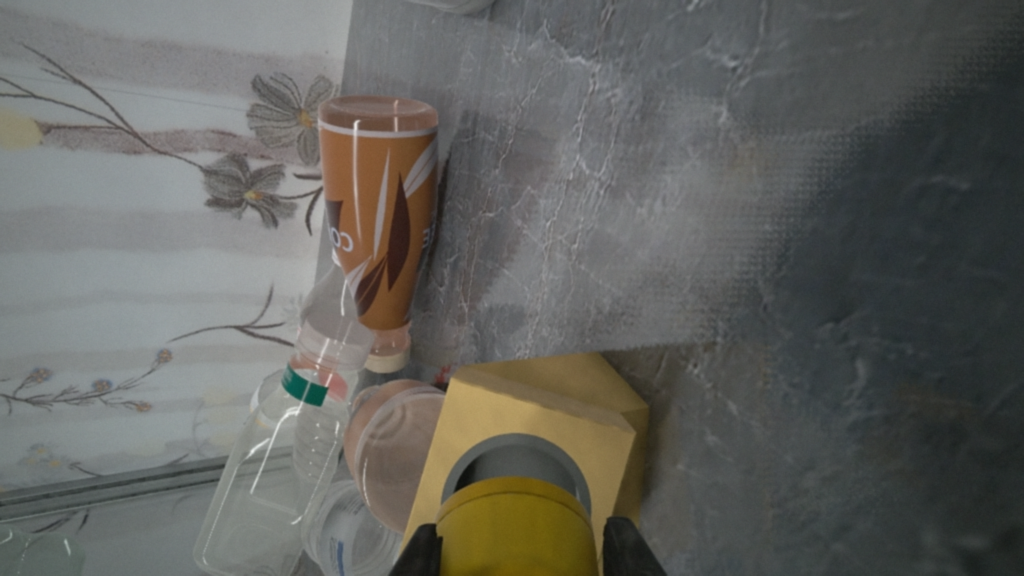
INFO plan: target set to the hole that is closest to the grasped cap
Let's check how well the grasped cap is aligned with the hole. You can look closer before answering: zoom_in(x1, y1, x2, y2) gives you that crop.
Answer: zoom_in(370, 256, 690, 576)
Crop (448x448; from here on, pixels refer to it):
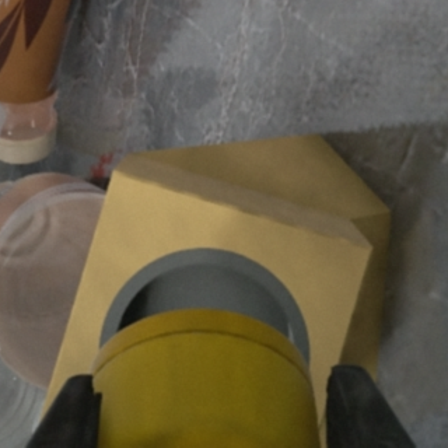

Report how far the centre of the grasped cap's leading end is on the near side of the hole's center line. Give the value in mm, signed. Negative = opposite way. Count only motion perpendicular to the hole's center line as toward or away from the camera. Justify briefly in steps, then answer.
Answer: Leading end at (199, 390), hole at (204, 353)
Gap along the axis ≈ 36.7 mm
Pushed straight in, it lands at (202, 300)
Its miss has a component of 53.1 px to the near side
Scale that way ≈ 5.46 px/mm
Offset = 53.1 / 5.46 = 9.7 mm
Final answer: +9.7

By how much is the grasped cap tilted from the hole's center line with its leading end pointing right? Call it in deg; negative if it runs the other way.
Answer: -1

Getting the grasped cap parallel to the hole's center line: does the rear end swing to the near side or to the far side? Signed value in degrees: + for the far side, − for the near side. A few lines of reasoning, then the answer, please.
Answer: If it were straight, the grasped cap would be seen about 24° from end-on
It's seen about 51° from end-on
Its rear end leans 51 - 24 = 27° to the far side, so its leading end points to the near side
Final answer: -27

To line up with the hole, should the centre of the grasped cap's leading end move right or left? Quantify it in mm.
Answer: 0.6 mm right

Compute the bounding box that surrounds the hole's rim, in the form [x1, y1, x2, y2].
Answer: [114, 263, 294, 444]

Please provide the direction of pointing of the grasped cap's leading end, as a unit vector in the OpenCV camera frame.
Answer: [0.00, -0.43, 0.90]

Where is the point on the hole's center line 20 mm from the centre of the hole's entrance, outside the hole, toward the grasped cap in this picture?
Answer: (203, 405)

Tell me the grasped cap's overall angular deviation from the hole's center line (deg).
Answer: 26
